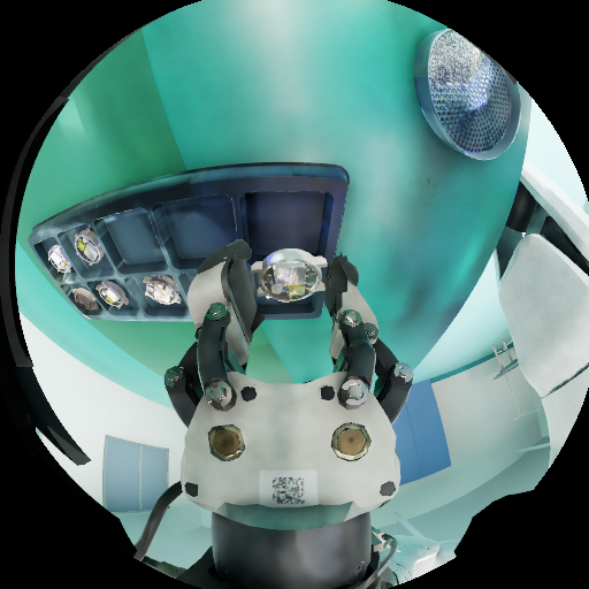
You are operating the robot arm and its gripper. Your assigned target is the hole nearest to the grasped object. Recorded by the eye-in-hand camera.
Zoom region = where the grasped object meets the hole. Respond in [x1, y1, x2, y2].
[220, 110, 400, 290]
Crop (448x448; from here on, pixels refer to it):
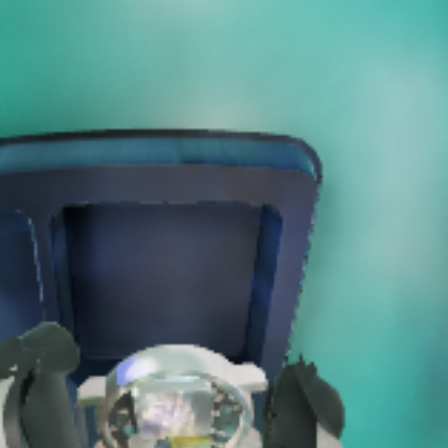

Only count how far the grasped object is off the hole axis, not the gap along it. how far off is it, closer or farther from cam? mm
farther, 5 mm
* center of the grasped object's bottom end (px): (173, 400)
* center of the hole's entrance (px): (165, 303)
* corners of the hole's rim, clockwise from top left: (49, 206), (283, 205), (255, 383), (70, 387)
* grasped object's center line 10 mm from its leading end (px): (175, 429)
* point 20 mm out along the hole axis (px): (169, 343)
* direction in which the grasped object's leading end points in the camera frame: [-0.07, -0.76, 0.65]
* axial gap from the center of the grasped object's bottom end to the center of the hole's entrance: 37 mm
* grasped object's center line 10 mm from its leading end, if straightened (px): (175, 429)
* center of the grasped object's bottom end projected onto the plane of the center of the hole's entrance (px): (165, 316)
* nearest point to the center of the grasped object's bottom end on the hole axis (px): (173, 385)
